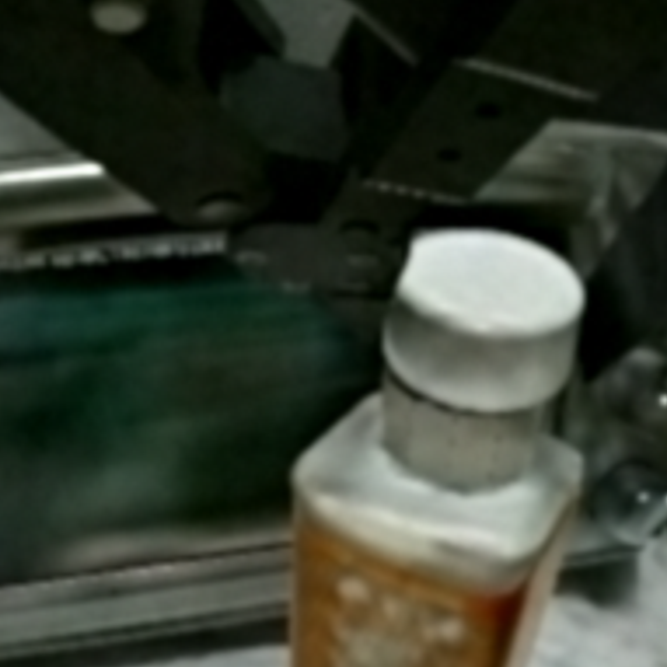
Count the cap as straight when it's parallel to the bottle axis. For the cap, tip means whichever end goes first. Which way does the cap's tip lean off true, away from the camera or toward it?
Away
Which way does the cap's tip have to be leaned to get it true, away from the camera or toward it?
Toward
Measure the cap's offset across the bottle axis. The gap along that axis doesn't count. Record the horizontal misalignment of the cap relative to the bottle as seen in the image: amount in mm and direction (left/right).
1.7 mm right
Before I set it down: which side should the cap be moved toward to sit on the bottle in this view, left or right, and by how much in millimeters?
Left, 1.7 millimeters
